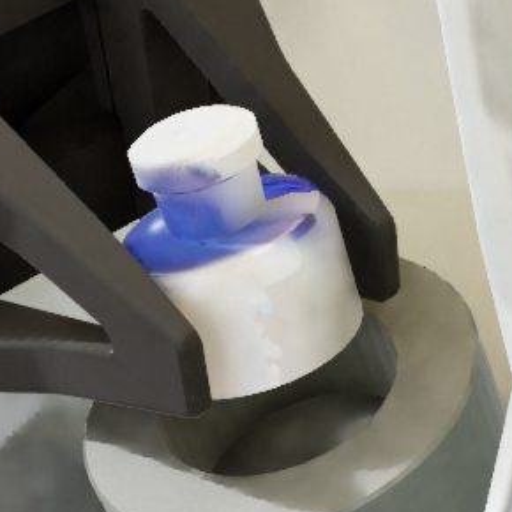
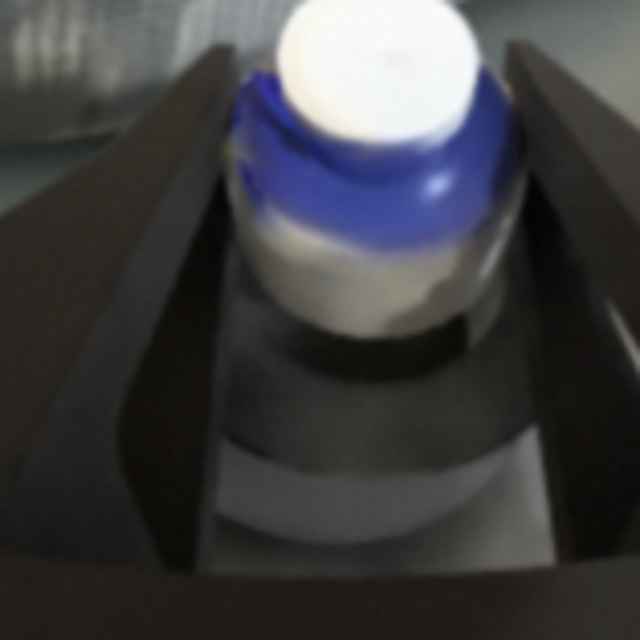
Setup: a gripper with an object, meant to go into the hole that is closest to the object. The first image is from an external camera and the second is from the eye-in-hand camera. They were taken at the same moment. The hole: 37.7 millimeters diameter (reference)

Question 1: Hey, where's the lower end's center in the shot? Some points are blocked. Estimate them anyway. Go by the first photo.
x=255, y=337
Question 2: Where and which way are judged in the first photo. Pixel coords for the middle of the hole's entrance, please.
x=275, y=384
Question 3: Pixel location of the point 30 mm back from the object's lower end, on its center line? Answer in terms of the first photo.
x=194, y=156
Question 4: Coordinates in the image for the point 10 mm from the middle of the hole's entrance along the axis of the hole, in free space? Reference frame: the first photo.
x=254, y=335
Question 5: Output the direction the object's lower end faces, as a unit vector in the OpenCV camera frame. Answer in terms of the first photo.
[0.28, 0.85, 0.44]
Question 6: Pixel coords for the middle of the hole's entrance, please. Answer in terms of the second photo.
x=361, y=249
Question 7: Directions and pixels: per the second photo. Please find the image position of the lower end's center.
x=374, y=211
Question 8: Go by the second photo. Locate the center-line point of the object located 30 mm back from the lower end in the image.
x=382, y=73
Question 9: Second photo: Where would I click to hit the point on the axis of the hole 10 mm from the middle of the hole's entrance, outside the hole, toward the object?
x=375, y=207
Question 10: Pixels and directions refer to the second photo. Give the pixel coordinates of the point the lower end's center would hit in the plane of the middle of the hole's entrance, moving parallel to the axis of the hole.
x=361, y=250
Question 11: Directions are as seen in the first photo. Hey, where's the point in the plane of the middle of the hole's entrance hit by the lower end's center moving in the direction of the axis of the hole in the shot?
x=275, y=383
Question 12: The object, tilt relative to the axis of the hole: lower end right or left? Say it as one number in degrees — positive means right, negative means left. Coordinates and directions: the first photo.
-5
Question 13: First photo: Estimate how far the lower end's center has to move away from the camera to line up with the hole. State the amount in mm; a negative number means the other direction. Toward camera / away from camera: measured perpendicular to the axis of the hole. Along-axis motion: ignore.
-0.2
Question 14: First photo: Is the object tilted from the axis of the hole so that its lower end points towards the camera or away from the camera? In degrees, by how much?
towards, 10 degrees
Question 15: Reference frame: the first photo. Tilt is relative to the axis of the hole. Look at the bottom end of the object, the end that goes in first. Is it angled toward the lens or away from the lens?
toward
